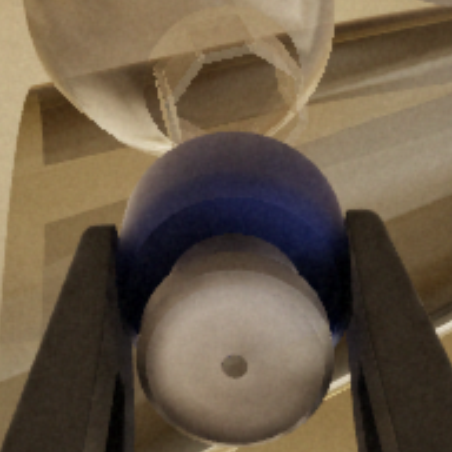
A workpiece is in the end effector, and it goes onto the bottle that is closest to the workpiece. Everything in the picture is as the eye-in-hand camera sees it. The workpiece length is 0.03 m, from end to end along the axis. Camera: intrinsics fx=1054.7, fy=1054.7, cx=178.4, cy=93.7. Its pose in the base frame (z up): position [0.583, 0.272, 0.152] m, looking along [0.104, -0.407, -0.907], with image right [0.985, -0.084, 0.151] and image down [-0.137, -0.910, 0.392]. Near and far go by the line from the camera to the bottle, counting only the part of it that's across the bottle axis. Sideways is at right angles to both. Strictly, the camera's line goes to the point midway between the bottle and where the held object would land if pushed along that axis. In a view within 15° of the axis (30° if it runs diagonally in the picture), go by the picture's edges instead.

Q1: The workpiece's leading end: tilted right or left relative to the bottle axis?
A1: Right
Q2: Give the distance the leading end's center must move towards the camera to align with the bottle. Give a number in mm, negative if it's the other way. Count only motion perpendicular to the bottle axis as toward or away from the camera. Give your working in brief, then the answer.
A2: Leading end at (233, 236), bottle at (238, 112)
Gap along the axis ≈ 26.1 mm
Pushed straight on, it lands at (196, 141)
Its miss has a component of 9.9 px farther from the camera
Scale that way ≈ 6.29 px/mm
Offset = 9.9 / 6.29 = 1.6 mm
Final answer: +1.6
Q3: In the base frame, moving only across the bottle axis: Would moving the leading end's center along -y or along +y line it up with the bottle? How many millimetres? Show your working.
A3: Move right ≈ 7.0 mm, along [0.96, 0.30, 0.00]
Move farther from the camera ≈ -1.6 mm, along [0.30, -0.96, 0.00]
y: 7.0 × 0.3 + -1.6 × -0.96 = 3.6 mm
Final answer: +y, 3.6 mm
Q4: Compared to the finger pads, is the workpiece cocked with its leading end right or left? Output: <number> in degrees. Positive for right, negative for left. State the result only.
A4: 0
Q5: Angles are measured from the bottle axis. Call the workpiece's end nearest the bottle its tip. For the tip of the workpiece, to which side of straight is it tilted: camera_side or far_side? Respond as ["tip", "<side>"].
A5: ["tip", "far_side"]
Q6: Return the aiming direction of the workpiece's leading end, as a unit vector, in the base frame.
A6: [0.18, -0.15, -0.97]
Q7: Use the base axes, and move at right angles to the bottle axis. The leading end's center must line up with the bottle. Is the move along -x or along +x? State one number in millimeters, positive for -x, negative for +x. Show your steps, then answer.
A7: Move right ≈ 7.0 mm, along [0.96, 0.30, 0.00]
Move farther from the camera ≈ -1.6 mm, along [0.30, -0.96, 0.00]
x: 7.0 × 0.96 + -1.6 × 0.3 = 6.2 mm
Final answer: -6.2
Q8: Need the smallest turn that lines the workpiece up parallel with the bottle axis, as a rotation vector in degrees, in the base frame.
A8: [9, 10, 0]
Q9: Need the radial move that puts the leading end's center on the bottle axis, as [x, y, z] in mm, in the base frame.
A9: [6.2, 3.6, 0.0]
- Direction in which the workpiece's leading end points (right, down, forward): [0.04, -0.27, 0.96]
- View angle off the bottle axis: 27°
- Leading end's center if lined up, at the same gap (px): (282, 203)
